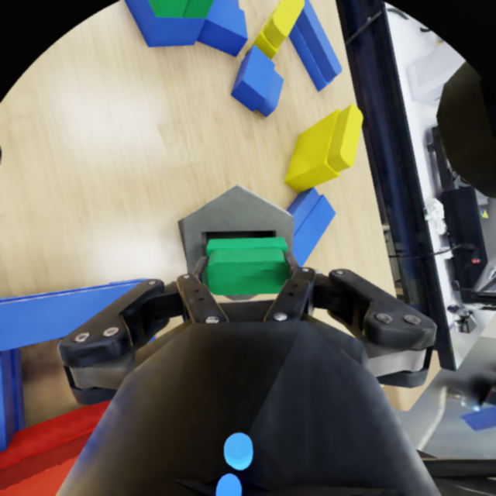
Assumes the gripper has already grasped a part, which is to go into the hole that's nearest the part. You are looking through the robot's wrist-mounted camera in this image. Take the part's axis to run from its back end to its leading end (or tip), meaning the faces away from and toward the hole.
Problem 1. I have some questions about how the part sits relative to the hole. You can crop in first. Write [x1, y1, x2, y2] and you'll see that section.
[150, 160, 310, 320]
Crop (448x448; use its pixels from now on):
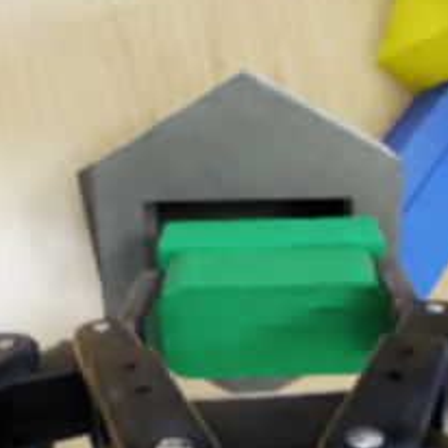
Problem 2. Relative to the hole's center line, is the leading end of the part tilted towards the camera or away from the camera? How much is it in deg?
7 degrees towards
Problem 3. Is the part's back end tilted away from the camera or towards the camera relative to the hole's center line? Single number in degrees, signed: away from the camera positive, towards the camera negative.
7
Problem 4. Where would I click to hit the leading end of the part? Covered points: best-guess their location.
(270, 265)
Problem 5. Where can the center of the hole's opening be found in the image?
(249, 250)
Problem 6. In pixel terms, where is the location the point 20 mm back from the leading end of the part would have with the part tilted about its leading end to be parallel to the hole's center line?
(271, 288)
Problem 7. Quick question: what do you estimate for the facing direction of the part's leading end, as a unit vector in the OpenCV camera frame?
[-0.02, -0.41, 0.91]
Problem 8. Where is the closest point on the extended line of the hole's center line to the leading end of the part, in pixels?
(248, 257)
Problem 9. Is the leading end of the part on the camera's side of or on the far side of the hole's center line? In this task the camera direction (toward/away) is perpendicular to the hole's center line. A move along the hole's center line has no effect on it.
Far side
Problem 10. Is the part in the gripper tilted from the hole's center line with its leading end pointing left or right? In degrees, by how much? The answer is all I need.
1 degree left
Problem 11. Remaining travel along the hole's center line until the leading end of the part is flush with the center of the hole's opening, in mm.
6.7 mm
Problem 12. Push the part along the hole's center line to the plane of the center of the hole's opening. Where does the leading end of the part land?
(270, 258)
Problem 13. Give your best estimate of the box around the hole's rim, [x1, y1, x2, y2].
[142, 197, 352, 301]
